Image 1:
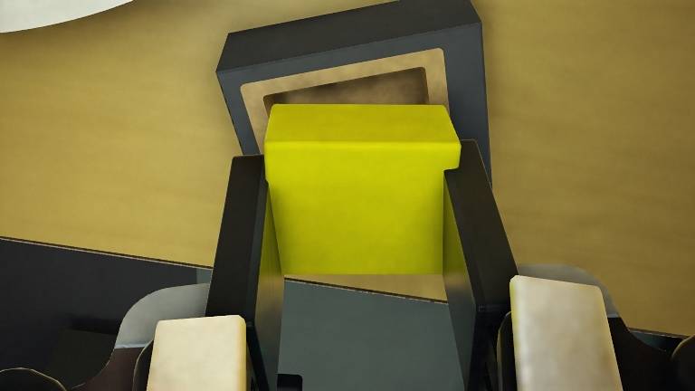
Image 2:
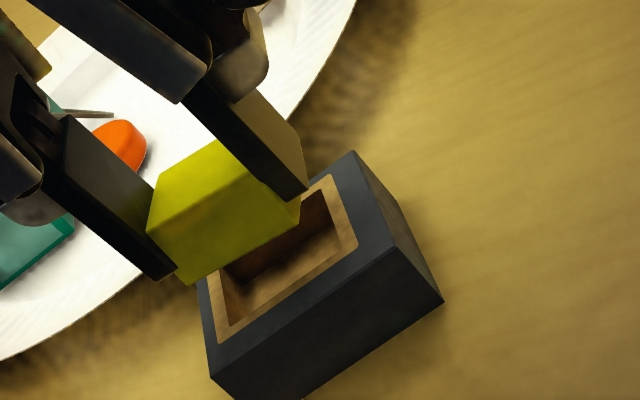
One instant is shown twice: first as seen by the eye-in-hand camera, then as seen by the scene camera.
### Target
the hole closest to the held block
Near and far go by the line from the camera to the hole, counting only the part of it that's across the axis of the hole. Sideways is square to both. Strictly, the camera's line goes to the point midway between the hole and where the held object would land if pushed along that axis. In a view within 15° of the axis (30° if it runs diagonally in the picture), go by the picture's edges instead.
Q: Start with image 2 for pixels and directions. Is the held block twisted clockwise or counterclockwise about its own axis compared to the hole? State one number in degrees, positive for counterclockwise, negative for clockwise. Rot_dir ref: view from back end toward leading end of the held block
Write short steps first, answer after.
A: Across its leading end, its midline runs from (195, 254) to (303, 192)
Matched to the hole, that would run from (194, 261) to (303, 185)
So it's rolled about 12° clockwise
So: -12
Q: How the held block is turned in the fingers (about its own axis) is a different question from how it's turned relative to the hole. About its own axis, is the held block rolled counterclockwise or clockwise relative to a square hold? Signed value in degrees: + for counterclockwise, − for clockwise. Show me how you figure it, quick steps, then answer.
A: Across its leading end, its midline runs from (195, 254) to (303, 192)
Square in the fingers, that would run from (194, 257) to (303, 189)
So it's rolled about 5° clockwise
So: -5
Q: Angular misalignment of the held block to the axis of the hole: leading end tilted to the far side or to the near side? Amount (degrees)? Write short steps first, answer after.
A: Leading end at (248, 224)
10 mm back along its center line: (221, 194)
If it were straight, that would be at (221, 196)
The difference has a component of 1.9 px to the far side
At about 2.03 px/mm, that's 1.9 / 2.03 = 0.9 mm
Its back end leans asin(0.9 / 10) = 5° that way, so its leading end points to the near side
So: Near side, 5°
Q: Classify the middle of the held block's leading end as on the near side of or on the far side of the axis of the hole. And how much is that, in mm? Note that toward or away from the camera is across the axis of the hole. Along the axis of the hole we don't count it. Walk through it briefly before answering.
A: Image 2: leading end at (248, 224), hole at (276, 255)
Image 1: leading end at (357, 167), hole at (354, 139)
Let g be the gap along the axis, d the offset away from image 2's camera, and s the offset to the right in image 2
s ≈ 0.3 mm
In image 2 it looks 9.8 mm out along the axis: 0.85 g + 0.53 d = 9.8
In image 1 it looks 5.3 mm out along the axis: 0.51 g - 0.79 d - 0.33 s = 5.3
Solving: g = 11.3 mm, d = 0.4 mm
So: Far side, 0.4 mm
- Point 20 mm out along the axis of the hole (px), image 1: (358, 196)
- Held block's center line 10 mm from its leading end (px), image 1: (359, 192)
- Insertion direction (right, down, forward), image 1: [-0.03, -0.58, 0.81]
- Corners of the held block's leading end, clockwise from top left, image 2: (202, 223), (306, 162), (300, 225), (187, 288)
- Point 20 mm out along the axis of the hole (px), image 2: (224, 201)
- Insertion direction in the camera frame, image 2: [0.57, 0.64, 0.52]
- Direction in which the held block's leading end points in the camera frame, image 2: [0.58, 0.70, 0.43]
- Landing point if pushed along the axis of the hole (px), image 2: (276, 253)
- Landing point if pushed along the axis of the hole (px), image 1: (355, 137)
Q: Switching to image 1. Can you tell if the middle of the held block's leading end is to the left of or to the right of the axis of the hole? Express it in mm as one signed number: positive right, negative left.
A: 0.1
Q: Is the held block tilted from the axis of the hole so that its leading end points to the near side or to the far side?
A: Far side
